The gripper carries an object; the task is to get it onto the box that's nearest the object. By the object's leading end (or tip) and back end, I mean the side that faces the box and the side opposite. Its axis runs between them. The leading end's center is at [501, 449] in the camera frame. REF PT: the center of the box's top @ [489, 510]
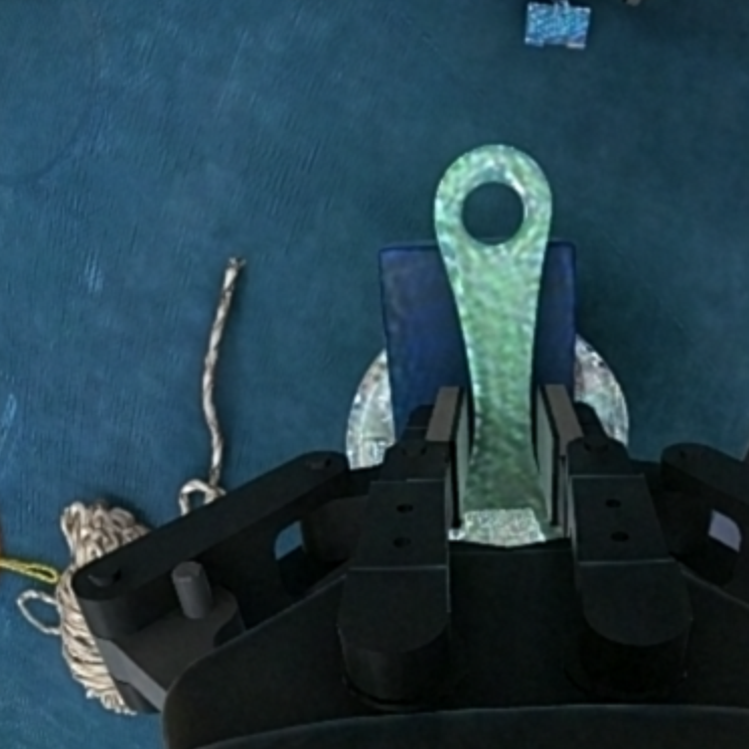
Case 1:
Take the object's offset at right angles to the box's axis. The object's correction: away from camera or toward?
Away from the camera.
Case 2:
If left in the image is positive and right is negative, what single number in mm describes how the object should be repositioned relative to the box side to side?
+6.9 mm
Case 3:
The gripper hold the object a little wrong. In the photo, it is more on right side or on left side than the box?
Right side
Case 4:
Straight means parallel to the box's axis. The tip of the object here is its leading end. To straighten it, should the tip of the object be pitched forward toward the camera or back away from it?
The tip should be pitched forward toward the camera.
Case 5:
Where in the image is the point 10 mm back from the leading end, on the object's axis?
[504, 462]
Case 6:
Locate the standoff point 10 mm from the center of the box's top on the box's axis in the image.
[492, 527]
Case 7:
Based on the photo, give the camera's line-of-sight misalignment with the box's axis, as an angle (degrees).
28.9
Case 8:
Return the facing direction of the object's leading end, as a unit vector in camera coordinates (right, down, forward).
[-0.04, -0.13, 0.99]
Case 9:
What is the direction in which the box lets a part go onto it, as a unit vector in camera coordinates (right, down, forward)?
[-0.07, -0.15, 0.99]
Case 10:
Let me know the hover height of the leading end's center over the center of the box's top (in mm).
4.1
